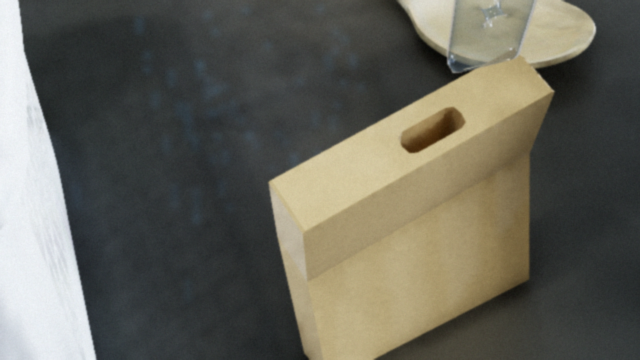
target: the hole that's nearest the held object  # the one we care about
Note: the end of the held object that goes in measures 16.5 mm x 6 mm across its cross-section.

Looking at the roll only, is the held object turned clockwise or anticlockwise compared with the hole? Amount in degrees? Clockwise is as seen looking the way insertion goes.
clockwise, 18°
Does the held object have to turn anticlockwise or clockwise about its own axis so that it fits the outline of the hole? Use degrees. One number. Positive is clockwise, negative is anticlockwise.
-18
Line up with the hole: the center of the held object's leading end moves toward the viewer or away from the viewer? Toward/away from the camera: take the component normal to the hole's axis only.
toward
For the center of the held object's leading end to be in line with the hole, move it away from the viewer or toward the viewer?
toward
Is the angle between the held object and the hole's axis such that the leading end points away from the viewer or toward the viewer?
away
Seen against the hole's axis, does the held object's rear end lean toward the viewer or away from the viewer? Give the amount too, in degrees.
toward, 8°
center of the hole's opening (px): (432, 129)
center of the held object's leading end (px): (481, 58)
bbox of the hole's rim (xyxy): [398, 107, 464, 152]
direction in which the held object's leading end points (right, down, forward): [0.05, 0.33, 0.94]
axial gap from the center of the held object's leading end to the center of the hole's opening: 20.2 mm
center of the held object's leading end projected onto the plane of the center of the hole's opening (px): (469, 107)
